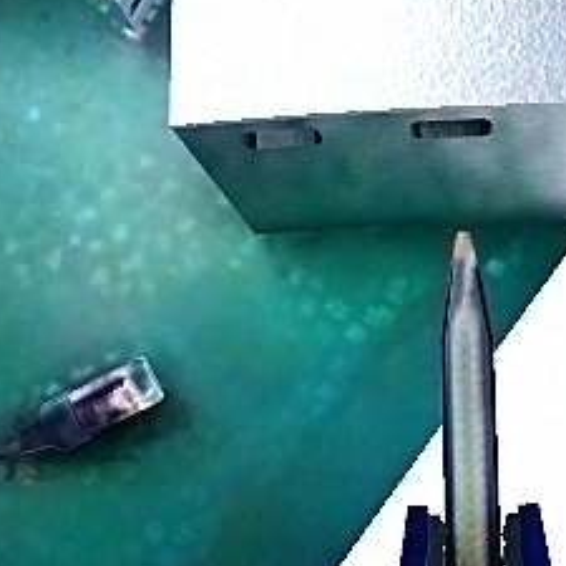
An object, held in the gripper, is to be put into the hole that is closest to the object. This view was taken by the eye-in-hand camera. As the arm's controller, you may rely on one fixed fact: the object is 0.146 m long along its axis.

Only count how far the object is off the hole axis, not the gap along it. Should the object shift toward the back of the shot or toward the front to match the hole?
Toward the back
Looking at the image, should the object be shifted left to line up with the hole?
Yes
